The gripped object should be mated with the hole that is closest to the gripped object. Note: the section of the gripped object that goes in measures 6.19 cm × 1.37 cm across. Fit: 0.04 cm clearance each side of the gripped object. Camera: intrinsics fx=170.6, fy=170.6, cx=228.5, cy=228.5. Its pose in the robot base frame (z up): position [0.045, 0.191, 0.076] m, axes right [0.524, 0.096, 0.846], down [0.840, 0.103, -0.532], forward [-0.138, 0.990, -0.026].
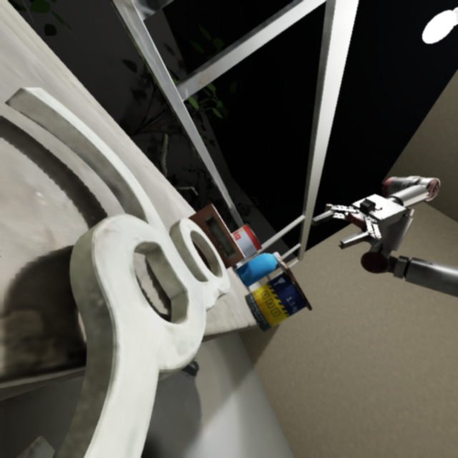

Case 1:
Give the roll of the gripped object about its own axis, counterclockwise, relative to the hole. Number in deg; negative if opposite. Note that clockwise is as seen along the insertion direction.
1
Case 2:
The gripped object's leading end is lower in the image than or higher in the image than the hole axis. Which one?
lower
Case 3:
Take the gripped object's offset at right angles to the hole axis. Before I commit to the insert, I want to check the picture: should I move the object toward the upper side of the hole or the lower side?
Move it toward the upper side in the picture.
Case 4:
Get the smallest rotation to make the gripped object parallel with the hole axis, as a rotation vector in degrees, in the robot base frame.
[-5, 0, -9]
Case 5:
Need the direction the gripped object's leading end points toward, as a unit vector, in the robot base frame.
[-0.12, 0.99, 0.09]
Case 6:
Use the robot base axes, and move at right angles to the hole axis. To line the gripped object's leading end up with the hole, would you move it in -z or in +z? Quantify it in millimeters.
20.0 mm +z
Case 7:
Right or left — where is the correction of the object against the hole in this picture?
Right
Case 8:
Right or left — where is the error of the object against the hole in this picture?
Left
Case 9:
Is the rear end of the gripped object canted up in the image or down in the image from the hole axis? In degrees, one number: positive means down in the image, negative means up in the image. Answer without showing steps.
10
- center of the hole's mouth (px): (219, 236)
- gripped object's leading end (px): (209, 247)
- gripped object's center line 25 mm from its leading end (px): (205, 250)
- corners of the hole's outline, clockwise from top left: (205, 221), (213, 216), (235, 252), (226, 257)
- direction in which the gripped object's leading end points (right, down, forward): [0.11, -0.05, 0.99]
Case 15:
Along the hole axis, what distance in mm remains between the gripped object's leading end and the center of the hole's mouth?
Unclear when looking along the axis: probably 0 to 21 mm. A side view would help.
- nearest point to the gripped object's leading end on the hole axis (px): (218, 235)
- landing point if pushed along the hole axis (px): (210, 247)
